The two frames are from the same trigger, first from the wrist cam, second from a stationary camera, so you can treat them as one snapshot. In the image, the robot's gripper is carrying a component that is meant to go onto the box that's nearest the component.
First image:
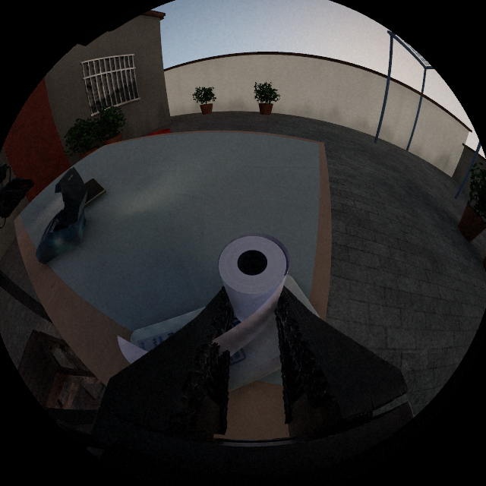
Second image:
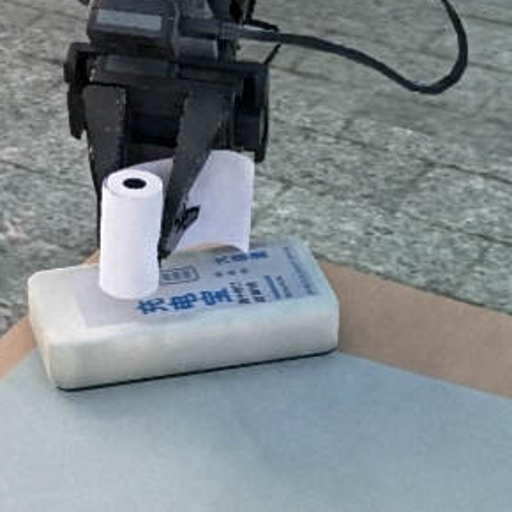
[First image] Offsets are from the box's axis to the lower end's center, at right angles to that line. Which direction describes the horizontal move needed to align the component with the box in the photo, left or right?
Left

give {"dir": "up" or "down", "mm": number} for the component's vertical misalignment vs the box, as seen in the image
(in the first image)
{"dir": "up", "mm": 3}

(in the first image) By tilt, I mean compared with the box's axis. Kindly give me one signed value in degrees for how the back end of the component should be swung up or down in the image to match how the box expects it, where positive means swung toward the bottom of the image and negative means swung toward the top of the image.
-3°

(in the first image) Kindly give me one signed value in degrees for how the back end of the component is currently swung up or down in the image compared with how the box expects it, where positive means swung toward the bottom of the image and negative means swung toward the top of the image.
+3°

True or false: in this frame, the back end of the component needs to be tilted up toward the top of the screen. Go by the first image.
True

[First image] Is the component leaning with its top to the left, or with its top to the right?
Top to the left

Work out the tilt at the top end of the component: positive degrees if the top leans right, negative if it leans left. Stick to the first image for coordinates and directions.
-3°
